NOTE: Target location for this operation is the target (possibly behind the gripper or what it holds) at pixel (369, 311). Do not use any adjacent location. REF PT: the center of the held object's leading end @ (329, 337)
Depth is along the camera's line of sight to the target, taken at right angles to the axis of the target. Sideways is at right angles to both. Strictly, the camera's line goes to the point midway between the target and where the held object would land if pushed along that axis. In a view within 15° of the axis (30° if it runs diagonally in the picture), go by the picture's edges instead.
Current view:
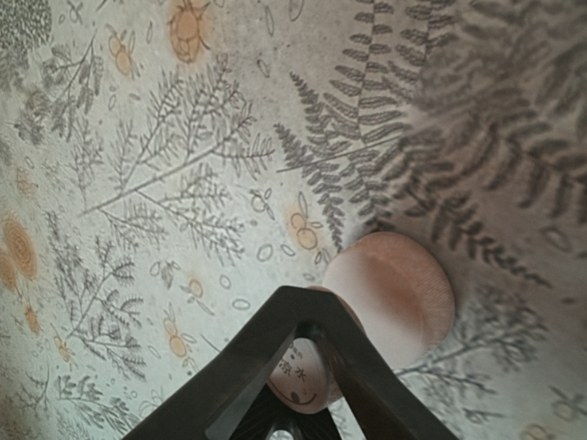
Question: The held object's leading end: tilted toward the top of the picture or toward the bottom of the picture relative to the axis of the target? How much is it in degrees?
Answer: 3.3° down
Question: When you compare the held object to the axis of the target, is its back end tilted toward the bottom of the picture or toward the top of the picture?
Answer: Up
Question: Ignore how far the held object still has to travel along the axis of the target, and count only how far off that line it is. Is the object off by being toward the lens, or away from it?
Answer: Toward the lens, 7 mm.
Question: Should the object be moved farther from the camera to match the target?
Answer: Yes
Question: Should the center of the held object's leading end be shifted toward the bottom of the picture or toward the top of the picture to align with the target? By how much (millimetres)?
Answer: 0 mm
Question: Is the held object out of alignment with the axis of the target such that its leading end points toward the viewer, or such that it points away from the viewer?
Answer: Toward
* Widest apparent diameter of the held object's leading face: 114 px
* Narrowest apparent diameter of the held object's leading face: 67 px
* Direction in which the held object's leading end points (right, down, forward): [0.73, -0.29, 0.62]
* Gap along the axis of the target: 24 mm
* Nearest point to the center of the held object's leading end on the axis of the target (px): (316, 347)
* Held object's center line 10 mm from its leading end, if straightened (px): (303, 355)
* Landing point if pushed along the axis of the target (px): (382, 301)
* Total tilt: 4.1°
